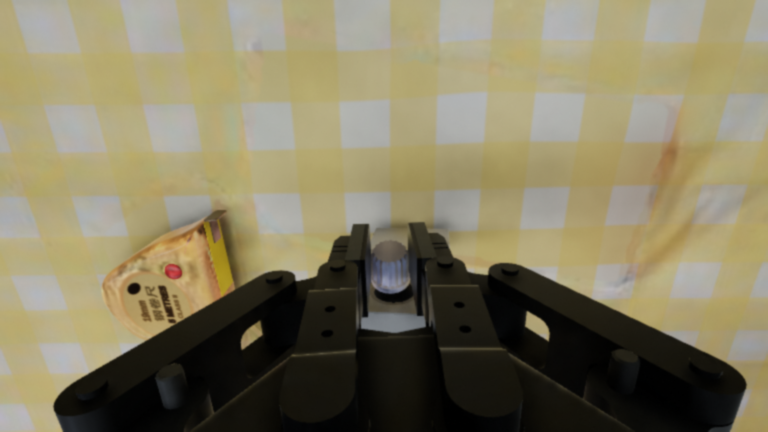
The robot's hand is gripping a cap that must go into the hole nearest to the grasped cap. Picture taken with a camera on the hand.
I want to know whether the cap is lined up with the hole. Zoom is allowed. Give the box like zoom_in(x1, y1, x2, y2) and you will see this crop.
zoom_in(320, 210, 430, 320)
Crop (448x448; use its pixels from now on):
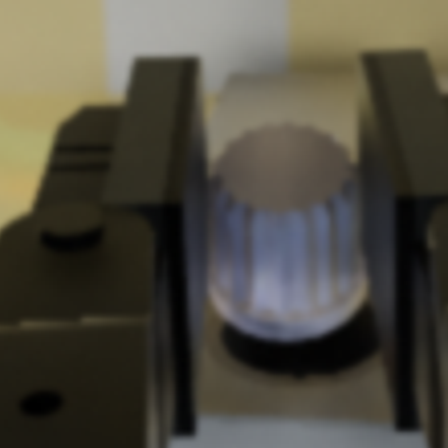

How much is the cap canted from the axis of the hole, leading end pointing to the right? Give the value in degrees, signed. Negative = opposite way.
0

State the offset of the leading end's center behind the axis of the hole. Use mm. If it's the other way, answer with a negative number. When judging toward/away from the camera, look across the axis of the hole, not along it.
-0.1

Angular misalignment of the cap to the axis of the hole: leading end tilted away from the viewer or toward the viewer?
away

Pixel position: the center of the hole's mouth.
(303, 331)

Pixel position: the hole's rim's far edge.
(301, 289)

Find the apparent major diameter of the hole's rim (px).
165

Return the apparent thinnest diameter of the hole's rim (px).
86

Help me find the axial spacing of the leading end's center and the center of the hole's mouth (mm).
6.5

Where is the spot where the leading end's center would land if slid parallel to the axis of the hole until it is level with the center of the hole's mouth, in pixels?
(289, 332)
